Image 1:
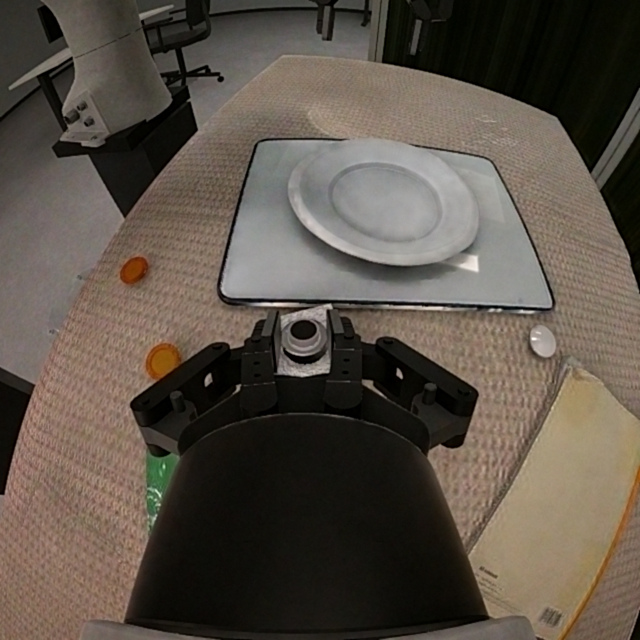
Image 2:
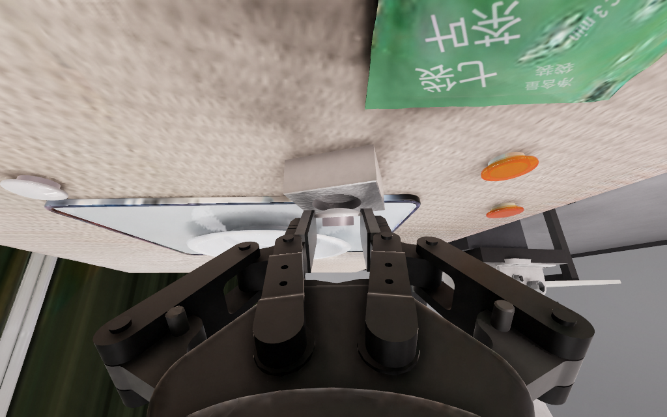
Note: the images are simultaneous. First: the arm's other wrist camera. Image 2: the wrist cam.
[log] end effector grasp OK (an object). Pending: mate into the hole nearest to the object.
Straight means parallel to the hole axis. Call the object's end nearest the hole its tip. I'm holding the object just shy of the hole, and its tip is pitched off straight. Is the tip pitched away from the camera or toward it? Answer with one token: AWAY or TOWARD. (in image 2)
TOWARD
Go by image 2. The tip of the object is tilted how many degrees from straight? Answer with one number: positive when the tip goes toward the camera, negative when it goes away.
+17°
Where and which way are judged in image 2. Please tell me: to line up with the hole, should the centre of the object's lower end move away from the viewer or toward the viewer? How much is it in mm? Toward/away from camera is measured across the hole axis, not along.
away, 0.6 mm
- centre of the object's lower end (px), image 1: (304, 341)
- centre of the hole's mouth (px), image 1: (305, 342)
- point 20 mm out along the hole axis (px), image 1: (303, 328)
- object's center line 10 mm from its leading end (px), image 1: (303, 330)
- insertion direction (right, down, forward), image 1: [-0.01, 0.45, 0.89]
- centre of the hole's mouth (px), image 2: (336, 203)
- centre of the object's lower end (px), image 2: (337, 208)
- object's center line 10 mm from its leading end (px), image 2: (338, 224)
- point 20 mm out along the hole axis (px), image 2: (337, 235)
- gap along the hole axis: 3.0 mm
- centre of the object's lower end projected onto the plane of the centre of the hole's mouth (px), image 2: (337, 203)
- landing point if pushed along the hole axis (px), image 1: (304, 342)
